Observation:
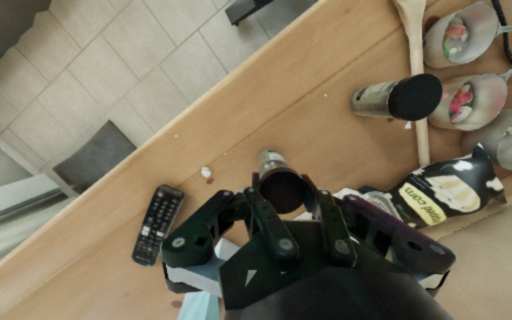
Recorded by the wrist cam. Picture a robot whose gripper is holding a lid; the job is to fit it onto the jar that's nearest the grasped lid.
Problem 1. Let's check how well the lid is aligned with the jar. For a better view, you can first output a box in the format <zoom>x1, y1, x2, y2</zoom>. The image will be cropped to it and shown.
<zoom>230, 120, 330, 220</zoom>
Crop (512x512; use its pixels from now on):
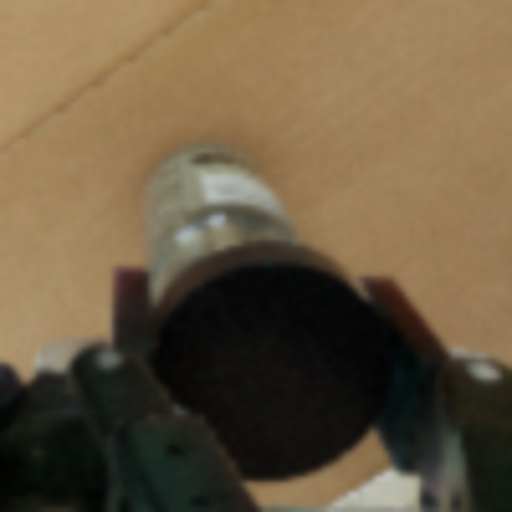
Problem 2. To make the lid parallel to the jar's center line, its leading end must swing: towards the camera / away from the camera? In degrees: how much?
0°
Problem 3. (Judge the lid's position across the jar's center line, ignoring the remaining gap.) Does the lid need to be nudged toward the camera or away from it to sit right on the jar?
Away from it
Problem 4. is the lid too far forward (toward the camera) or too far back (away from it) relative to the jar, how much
too far forward, 5.9 mm
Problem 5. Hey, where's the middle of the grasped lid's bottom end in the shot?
[260, 349]
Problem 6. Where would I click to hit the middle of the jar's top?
[238, 318]
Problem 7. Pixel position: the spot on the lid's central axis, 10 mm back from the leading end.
[269, 376]
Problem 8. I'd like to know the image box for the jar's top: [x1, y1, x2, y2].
[156, 241, 319, 392]
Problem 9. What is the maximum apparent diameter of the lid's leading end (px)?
236
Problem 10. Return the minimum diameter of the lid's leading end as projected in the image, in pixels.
209
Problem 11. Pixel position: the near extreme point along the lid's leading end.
[229, 245]
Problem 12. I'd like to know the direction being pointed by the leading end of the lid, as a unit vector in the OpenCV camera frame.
[-0.01, -0.31, 0.95]
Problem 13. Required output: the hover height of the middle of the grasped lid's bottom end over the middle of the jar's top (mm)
26.8
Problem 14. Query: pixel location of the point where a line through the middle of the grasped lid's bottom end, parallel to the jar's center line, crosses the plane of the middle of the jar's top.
[242, 291]
